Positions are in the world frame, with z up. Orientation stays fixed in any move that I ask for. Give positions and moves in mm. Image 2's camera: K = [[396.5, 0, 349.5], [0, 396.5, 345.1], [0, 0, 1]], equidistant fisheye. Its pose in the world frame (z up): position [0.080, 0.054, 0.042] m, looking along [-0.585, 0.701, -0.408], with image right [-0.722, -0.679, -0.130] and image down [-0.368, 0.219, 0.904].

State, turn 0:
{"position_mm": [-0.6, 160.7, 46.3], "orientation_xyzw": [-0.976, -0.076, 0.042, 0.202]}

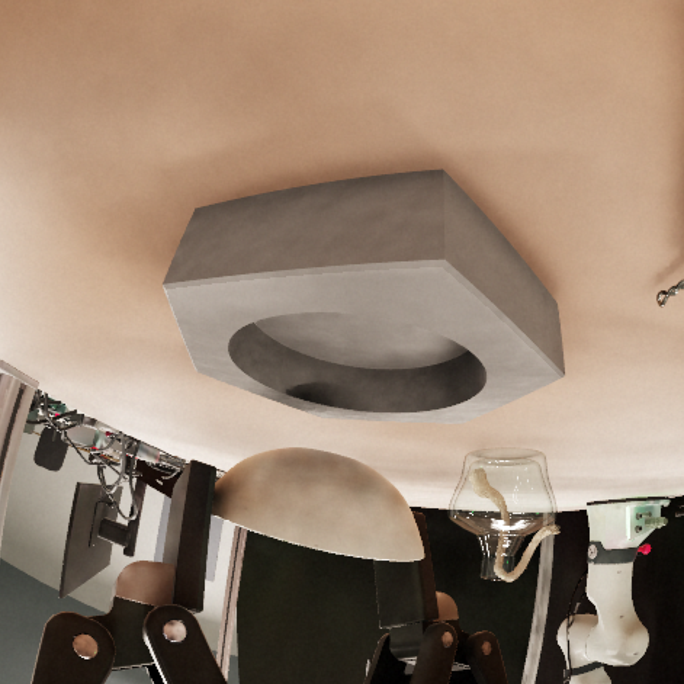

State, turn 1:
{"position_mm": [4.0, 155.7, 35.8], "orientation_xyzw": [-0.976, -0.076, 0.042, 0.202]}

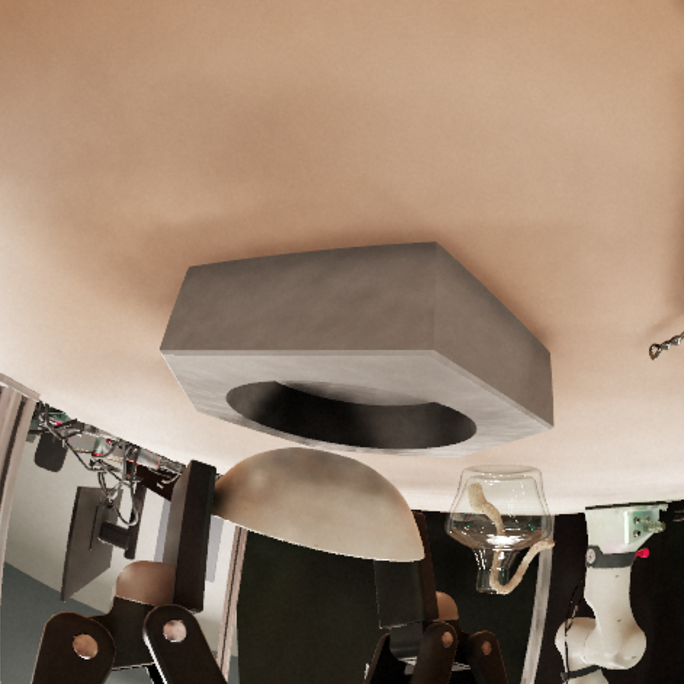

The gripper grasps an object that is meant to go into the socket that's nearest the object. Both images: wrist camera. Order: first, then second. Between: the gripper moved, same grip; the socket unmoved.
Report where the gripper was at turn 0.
[-0.6, 160.7, 46.3]
